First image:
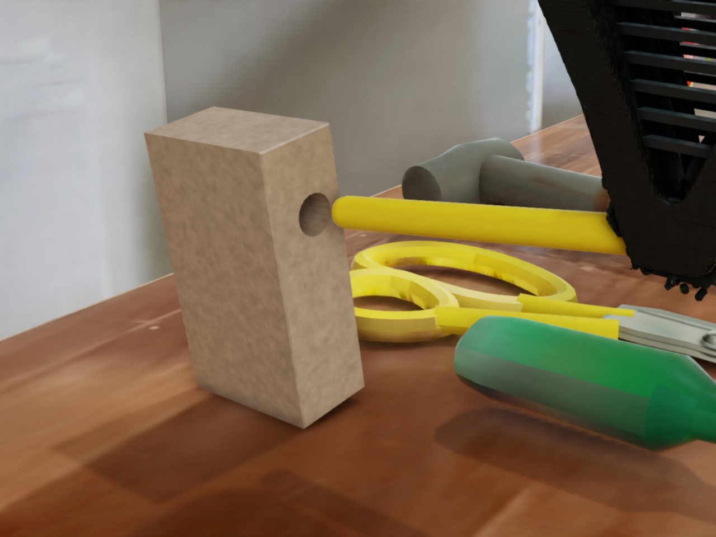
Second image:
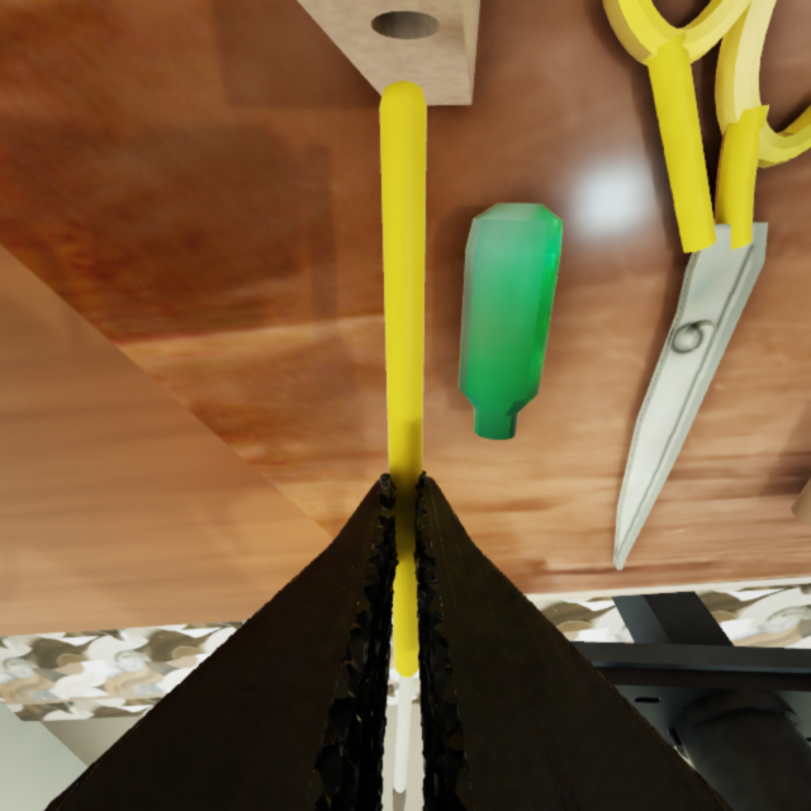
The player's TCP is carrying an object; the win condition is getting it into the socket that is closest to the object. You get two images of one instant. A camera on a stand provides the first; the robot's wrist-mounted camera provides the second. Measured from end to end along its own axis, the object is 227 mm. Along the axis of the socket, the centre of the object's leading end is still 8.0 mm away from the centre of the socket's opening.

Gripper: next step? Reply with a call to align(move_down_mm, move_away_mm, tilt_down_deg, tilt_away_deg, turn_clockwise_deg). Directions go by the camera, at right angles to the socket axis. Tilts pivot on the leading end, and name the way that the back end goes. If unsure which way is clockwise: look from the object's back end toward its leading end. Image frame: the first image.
align(1.9, 0.9, 5, 1, 0)
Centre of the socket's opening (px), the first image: (314, 214)
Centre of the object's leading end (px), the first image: (338, 211)
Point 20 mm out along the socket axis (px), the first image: (377, 228)
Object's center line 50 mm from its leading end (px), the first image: (516, 226)
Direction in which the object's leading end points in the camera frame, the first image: [-0.76, -0.10, 0.65]
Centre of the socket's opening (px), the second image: (405, 26)
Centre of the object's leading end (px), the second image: (403, 85)
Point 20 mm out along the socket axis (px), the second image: (403, 170)
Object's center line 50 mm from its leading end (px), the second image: (402, 372)
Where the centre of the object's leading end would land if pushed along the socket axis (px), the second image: (404, 20)
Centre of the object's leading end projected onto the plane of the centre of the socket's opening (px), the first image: (314, 206)
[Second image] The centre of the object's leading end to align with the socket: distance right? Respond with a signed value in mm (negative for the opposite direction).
0.3
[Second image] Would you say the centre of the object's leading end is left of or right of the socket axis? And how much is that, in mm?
Left, 0.3 mm
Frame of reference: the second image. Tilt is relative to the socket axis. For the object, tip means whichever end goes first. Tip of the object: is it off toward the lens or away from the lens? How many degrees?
Away from the lens, 5°
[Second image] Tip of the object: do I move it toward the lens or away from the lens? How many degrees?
Toward the lens, 5°
